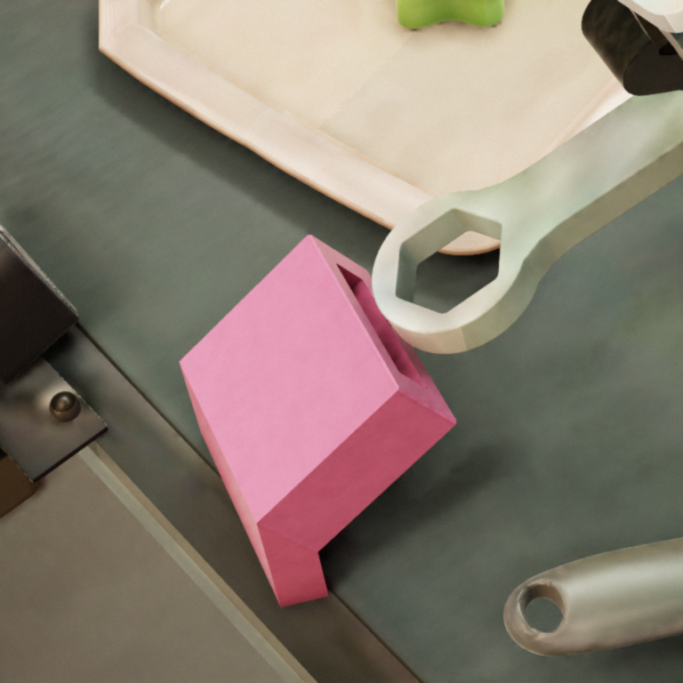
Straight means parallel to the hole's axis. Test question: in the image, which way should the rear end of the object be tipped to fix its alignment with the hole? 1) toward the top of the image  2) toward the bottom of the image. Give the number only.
1

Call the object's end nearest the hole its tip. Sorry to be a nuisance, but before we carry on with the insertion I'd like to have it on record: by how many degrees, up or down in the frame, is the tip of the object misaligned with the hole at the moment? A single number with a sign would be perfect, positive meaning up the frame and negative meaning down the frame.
+10°

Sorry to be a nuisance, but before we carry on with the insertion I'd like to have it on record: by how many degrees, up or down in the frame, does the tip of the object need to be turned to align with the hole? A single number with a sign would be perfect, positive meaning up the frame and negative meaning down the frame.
-10°

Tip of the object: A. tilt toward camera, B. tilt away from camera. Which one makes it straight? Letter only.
B

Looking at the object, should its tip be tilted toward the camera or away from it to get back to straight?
away
